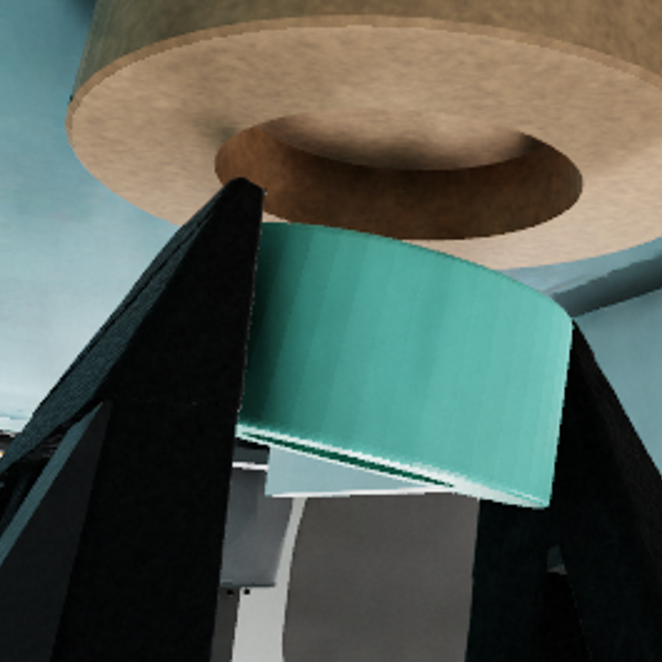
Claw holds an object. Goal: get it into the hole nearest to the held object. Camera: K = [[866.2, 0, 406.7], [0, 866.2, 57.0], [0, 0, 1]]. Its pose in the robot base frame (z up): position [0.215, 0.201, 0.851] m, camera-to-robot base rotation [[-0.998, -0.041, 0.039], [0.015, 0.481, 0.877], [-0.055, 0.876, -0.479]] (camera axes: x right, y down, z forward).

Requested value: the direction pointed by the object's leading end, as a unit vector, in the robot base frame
[-0.17, -0.01, -0.99]
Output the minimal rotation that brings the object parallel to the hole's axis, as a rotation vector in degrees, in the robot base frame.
[1, -10, 0]
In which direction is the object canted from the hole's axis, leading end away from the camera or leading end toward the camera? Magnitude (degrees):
toward, 1°
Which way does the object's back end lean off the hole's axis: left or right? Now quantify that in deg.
left, 10°
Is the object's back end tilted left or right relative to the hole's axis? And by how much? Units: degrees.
left, 10°
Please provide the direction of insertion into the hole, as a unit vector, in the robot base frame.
[0.00, 0.00, -1.00]
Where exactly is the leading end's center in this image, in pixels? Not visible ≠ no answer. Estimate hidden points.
(389, 286)
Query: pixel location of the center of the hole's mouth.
(398, 186)
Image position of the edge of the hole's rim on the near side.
(403, 109)
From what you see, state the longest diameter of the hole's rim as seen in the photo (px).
369 px
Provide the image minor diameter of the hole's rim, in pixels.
131 px
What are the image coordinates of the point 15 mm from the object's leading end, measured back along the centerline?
(357, 421)
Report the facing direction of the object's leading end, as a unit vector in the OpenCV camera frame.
[0.22, -0.86, 0.45]
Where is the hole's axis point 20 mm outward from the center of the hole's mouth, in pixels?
(387, 349)
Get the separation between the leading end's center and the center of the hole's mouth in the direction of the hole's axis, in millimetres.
13.4 mm
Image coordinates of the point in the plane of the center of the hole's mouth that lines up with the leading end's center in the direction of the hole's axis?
(396, 179)
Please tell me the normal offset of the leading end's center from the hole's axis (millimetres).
2.6 mm
